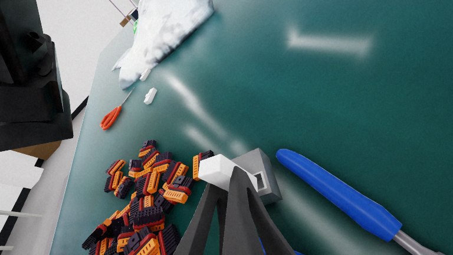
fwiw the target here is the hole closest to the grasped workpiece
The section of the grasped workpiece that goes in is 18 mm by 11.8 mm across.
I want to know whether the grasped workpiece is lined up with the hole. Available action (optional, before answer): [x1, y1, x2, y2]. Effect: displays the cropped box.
[190, 130, 310, 250]
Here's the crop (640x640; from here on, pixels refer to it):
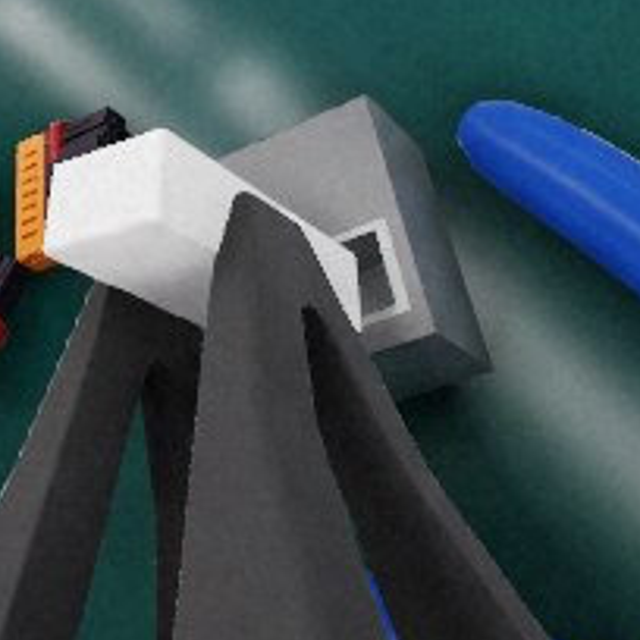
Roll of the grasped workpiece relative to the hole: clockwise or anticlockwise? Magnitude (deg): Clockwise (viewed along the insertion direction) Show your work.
Across its leading end, its midline runs from (306, 268) to (310, 346)
Matched to the hole, that would run from (301, 269) to (316, 344)
So it's rolled about 9° clockwise
Answer: 9° clockwise
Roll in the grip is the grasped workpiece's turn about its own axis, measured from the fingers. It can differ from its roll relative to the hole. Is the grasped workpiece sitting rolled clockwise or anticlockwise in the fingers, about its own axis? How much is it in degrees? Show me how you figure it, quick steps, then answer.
Across its leading end, its midline runs from (306, 268) to (310, 346)
Square in the fingers, that would run from (302, 269) to (315, 344)
So it's rolled about 8° clockwise
Answer: 8° clockwise
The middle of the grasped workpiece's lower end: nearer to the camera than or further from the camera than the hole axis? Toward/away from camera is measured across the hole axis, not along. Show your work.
Leading end at (308, 306), hole at (334, 284)
Gap along the axis ≈ 18.1 mm
Pushed straight in, it lands at (358, 333)
Its miss has a component of 43.9 px nearer to the camera
Scale that way ≈ 5.48 px/mm
Offset = 43.9 / 5.48 = 8.0 mm
Answer: Nearer
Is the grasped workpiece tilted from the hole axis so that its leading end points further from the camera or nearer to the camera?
Nearer
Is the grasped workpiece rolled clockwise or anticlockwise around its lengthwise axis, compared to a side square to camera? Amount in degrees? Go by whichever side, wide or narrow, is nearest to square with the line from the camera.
34° anticlockwise
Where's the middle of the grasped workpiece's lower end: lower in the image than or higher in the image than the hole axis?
Lower
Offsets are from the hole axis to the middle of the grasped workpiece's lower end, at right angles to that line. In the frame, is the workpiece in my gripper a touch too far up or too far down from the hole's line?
down
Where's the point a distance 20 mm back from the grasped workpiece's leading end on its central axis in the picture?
(233, 264)
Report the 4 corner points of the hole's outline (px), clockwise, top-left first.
(277, 266), (375, 229), (396, 304), (292, 340)
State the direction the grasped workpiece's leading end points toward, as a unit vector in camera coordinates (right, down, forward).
[0.60, 0.51, 0.62]
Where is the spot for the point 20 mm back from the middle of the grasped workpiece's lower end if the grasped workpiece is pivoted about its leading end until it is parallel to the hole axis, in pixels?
(242, 268)
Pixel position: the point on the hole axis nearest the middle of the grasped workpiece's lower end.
(284, 253)
